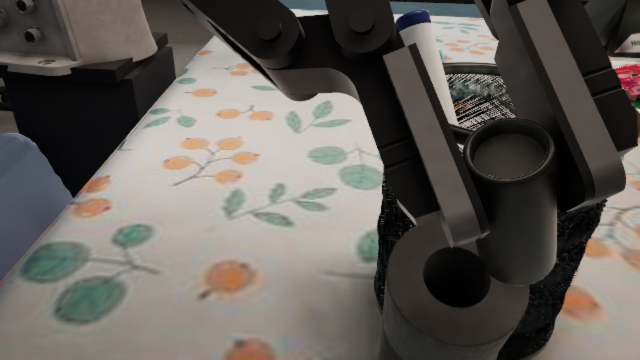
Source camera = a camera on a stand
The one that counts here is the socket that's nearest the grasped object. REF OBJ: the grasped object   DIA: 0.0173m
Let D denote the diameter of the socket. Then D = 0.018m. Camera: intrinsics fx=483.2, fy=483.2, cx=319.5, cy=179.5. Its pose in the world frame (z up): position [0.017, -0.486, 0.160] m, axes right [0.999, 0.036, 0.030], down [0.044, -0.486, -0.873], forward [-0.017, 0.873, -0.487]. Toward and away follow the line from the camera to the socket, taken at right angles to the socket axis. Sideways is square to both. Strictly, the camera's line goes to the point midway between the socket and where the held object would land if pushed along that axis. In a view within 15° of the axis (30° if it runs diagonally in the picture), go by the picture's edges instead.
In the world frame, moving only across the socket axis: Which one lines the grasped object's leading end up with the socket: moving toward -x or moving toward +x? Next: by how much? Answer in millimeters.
11 mm -x
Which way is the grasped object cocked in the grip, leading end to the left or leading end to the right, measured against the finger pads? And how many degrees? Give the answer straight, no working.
0°
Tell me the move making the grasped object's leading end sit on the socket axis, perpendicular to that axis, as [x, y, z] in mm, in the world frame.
[-11.2, 2.3, 0.0]
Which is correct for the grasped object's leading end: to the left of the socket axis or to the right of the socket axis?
Right
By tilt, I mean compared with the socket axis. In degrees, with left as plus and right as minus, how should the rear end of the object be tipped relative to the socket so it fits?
-14°
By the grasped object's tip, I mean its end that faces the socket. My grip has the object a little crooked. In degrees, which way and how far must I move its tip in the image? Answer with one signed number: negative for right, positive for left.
14°
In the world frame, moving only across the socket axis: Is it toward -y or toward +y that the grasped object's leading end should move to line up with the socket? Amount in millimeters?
2 mm +y
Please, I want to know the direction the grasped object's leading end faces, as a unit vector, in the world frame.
[0.35, 0.37, -0.86]
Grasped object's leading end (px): (516, 252)
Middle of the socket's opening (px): (456, 276)
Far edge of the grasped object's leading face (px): (527, 223)
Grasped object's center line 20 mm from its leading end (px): (512, 207)
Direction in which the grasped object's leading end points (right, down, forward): [0.34, 0.59, 0.73]
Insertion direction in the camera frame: [0.07, 0.60, 0.80]
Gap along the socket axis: 18 mm
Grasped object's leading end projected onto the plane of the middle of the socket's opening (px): (499, 283)
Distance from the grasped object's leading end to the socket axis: 11 mm
